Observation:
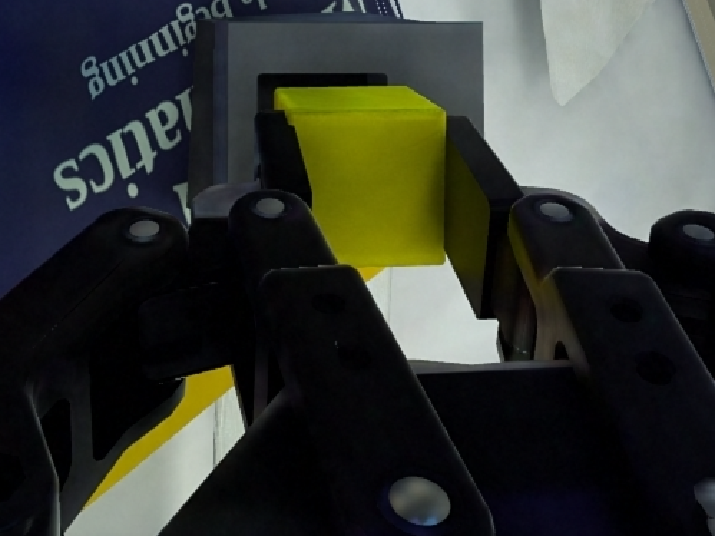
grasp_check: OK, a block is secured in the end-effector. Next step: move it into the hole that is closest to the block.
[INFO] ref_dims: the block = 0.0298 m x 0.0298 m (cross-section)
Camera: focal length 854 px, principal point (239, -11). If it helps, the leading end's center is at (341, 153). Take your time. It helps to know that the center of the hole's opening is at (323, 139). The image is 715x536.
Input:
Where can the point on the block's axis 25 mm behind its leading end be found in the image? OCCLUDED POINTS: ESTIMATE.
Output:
(363, 183)
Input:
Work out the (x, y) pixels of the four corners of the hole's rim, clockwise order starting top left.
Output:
(257, 73), (387, 72), (388, 205), (257, 208)
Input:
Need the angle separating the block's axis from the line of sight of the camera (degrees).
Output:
16 deg
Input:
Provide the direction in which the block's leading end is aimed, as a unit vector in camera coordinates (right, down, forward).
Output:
[-0.05, -0.04, 1.00]
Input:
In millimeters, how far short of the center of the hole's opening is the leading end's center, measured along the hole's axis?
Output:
Can't tell exactly when looking along the axis: about 3 to 24 mm. A side view would help.
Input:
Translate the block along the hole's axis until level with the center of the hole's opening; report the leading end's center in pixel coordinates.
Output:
(331, 147)
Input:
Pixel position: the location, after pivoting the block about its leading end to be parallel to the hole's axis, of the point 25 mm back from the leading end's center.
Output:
(371, 171)
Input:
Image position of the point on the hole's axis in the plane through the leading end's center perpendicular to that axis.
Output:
(331, 144)
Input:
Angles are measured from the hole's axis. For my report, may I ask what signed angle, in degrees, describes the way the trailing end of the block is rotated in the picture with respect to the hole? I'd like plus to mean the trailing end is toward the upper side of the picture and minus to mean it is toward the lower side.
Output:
-5°
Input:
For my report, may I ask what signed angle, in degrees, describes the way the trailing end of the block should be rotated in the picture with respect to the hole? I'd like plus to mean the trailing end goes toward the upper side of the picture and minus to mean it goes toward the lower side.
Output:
+5°
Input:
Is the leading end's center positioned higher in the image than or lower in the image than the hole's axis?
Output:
Lower
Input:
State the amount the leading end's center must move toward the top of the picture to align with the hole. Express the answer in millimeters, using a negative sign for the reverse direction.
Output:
1.9
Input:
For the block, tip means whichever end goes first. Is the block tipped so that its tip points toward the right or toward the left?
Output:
Its tip points toward the right.
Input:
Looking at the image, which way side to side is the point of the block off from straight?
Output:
Right
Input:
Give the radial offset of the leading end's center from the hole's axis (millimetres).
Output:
2.8 mm
